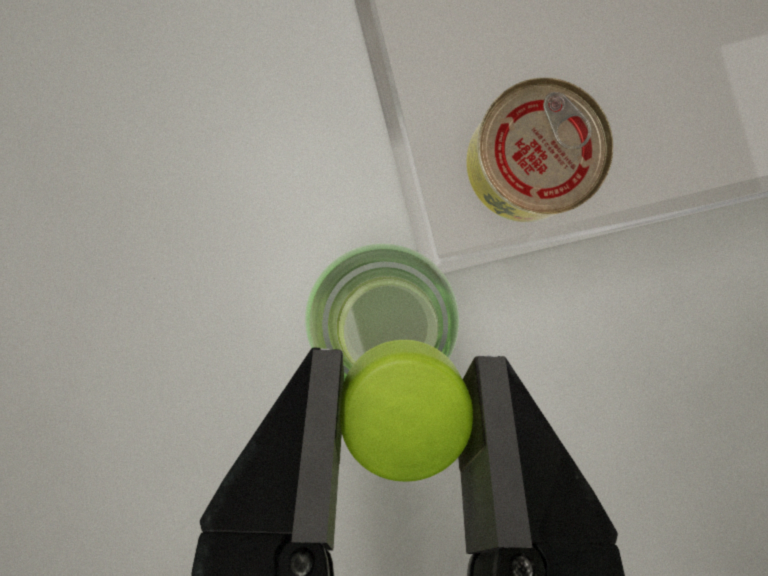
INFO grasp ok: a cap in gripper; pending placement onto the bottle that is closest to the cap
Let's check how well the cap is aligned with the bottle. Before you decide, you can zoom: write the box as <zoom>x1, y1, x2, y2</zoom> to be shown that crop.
<zoom>170, 170, 530, 530</zoom>
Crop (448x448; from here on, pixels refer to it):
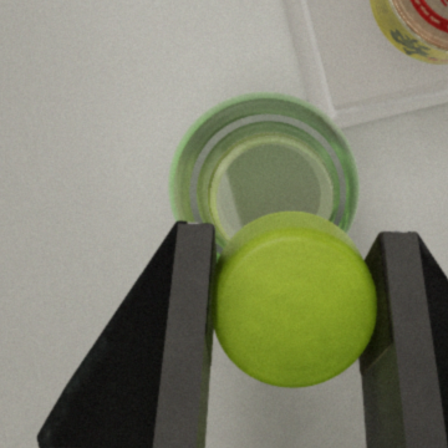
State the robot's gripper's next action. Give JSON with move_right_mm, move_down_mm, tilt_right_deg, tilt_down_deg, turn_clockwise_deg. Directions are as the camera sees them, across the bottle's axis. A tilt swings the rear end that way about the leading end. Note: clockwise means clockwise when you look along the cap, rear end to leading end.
{"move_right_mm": -2.2, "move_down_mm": -15.3, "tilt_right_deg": 0, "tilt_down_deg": -8, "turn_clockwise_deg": 0}
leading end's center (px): (290, 286)
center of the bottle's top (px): (274, 201)
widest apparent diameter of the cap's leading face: 154 px
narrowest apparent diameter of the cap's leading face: 147 px
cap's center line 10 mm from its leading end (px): (294, 307)
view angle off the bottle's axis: 6 degrees
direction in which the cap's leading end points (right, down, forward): [-0.03, -0.12, 0.99]
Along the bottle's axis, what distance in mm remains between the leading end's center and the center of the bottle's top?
Can't tell exactly when looking along the axis: about 12 to 25 mm. A look from the side would settle it.
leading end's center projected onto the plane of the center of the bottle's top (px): (284, 269)
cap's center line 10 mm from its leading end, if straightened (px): (294, 299)
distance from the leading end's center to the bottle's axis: 15 mm
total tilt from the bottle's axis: 8 degrees
